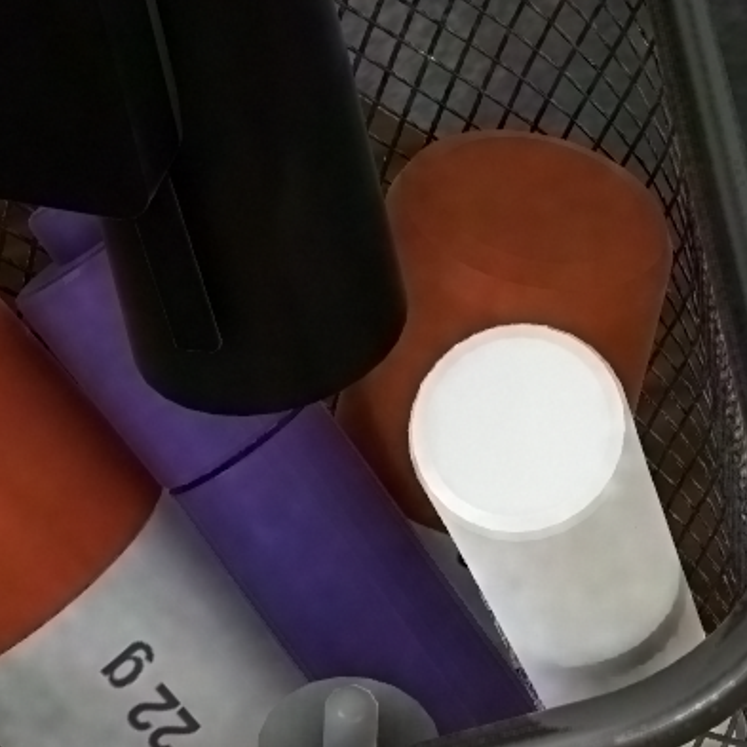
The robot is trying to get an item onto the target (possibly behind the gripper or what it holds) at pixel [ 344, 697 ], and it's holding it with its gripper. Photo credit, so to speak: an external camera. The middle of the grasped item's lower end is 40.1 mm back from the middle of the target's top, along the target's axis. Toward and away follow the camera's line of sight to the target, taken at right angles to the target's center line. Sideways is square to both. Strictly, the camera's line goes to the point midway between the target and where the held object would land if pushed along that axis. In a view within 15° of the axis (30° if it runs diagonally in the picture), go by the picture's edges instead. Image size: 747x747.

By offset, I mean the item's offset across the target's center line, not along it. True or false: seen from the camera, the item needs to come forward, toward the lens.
False

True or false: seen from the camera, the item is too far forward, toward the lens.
True

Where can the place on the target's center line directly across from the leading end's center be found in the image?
(161, 331)

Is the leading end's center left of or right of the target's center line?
right

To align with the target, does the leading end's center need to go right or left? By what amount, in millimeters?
6.7 mm left

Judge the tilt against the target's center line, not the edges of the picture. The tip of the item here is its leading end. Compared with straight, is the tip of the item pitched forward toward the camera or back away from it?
The tip is pitched forward toward the camera.

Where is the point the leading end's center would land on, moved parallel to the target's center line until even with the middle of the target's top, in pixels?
(442, 697)

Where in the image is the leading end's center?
(270, 327)

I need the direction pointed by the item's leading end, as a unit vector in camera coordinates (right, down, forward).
[0.13, 0.72, 0.68]

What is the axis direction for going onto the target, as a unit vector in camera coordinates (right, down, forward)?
[0.25, 0.64, 0.73]

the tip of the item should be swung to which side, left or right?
right

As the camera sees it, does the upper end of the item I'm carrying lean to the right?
Yes

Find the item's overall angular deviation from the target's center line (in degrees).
9
